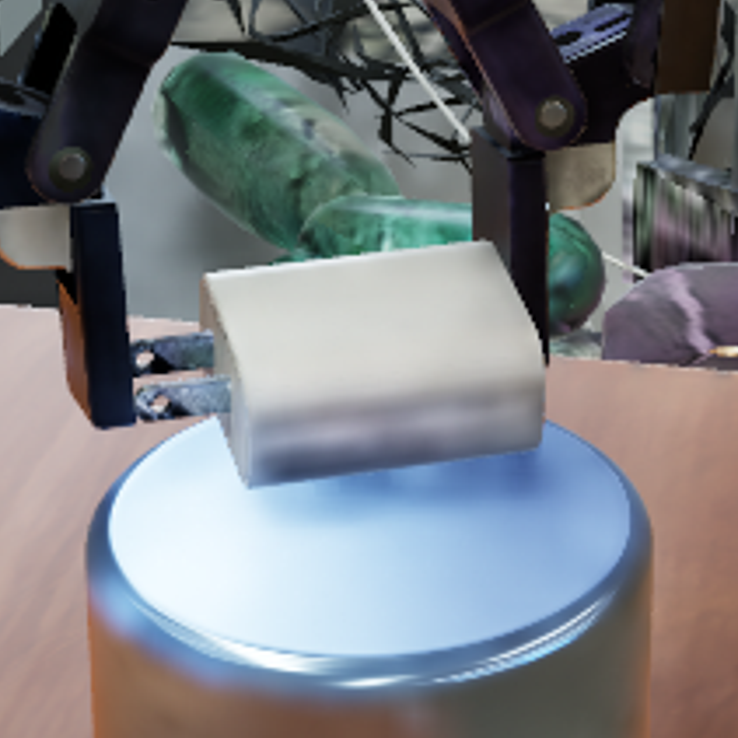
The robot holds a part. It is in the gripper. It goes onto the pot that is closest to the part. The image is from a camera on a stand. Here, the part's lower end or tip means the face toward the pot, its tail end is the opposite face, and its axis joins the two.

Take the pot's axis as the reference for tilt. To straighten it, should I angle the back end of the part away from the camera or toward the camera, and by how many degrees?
Away from the camera, 6 degrees

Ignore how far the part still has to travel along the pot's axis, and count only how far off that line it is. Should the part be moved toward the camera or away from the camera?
toward the camera

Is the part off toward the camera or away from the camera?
away from the camera
